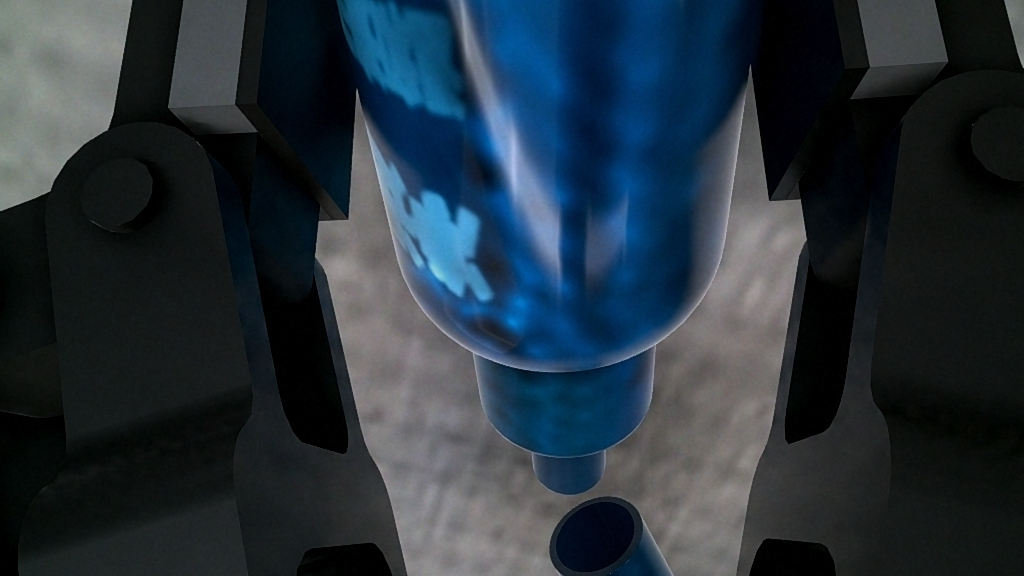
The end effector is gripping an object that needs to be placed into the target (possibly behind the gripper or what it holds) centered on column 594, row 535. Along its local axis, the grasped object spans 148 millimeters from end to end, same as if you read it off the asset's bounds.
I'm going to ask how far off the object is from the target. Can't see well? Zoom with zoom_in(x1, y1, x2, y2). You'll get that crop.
zoom_in(420, 176, 820, 576)
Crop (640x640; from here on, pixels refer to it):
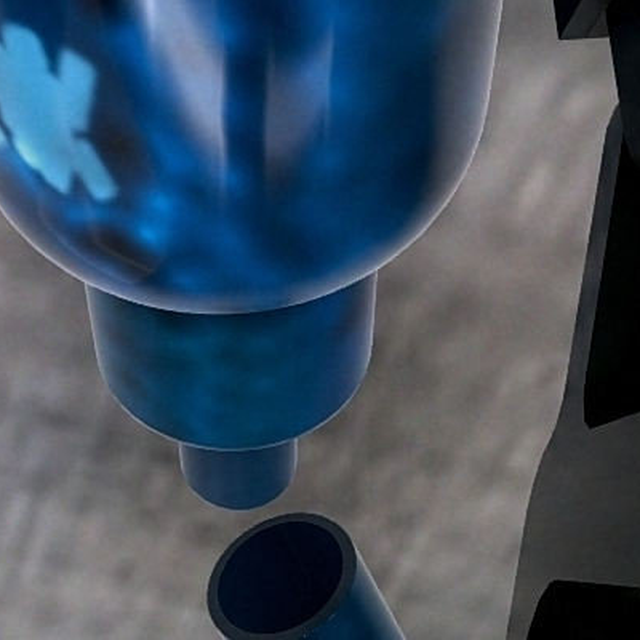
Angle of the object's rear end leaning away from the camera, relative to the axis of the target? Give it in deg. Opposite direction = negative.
-19
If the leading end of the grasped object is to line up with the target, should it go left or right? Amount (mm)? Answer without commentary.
2.3 mm left
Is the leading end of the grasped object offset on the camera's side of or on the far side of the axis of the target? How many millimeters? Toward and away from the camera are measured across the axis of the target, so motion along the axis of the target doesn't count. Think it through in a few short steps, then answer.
Leading end at (238, 464), target at (279, 575)
Gap along the axis ≈ 15.5 mm
Pushed straight in, it lands at (292, 557)
Its miss has a component of 8.4 px away from the camera
Scale that way ≈ 6.63 px/mm
Offset = 8.4 / 6.63 = 1.3 mm
Answer: 1.3 mm to the far side
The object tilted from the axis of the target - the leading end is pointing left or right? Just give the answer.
Left
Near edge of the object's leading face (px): (260, 511)
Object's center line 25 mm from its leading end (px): (231, 309)
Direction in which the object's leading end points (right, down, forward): [0.08, 0.74, 0.67]
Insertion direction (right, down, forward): [0.43, 0.78, 0.45]
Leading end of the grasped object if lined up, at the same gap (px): (223, 482)
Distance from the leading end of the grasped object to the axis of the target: 2.7 mm
